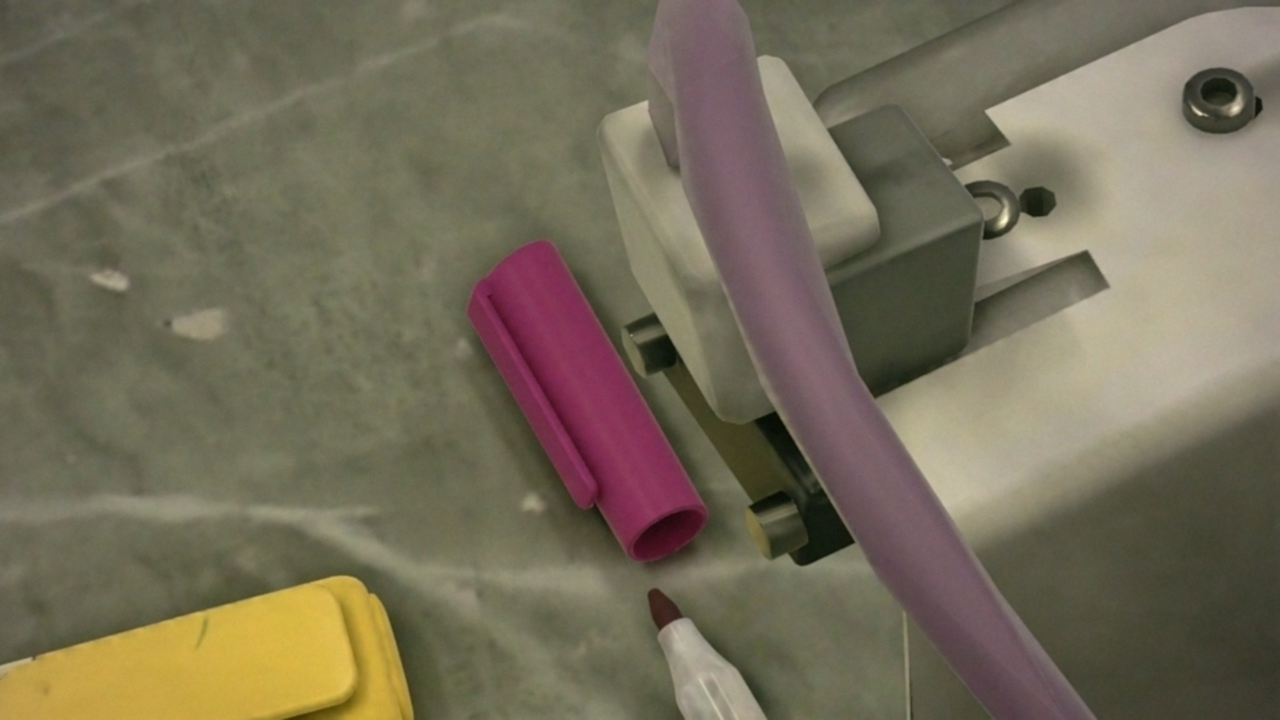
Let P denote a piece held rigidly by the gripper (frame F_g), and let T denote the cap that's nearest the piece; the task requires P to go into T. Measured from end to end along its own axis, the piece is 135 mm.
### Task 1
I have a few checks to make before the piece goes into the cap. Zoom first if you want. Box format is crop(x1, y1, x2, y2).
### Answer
crop(500, 420, 800, 720)
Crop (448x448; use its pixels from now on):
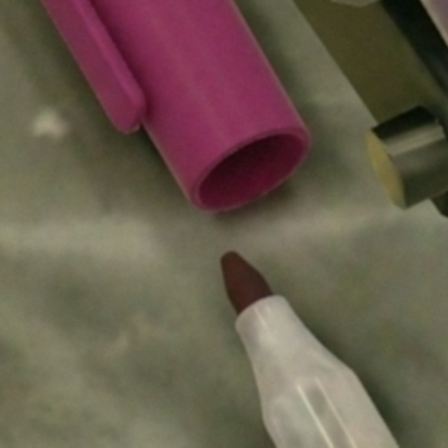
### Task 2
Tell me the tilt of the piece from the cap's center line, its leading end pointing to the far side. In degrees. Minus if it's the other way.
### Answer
-1.0
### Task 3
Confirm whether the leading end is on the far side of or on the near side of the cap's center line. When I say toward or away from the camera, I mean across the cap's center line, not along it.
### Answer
near side
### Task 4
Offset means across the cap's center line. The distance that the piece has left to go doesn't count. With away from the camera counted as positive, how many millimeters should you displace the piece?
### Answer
7 mm
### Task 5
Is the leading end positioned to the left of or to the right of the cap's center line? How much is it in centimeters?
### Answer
left, 0.5 cm
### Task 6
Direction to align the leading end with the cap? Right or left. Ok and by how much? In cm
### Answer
right, 0.5 cm
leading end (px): (226, 253)
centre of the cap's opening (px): (250, 170)
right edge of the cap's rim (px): (302, 140)
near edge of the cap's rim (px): (238, 148)
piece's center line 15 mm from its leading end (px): (316, 411)
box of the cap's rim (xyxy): [198, 133, 302, 206]
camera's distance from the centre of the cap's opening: 46.8 cm
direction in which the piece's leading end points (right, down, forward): [-0.46, -0.77, 0.44]
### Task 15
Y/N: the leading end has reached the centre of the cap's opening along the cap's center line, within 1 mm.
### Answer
no
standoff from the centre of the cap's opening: 0.8 cm
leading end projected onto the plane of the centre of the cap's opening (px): (178, 170)
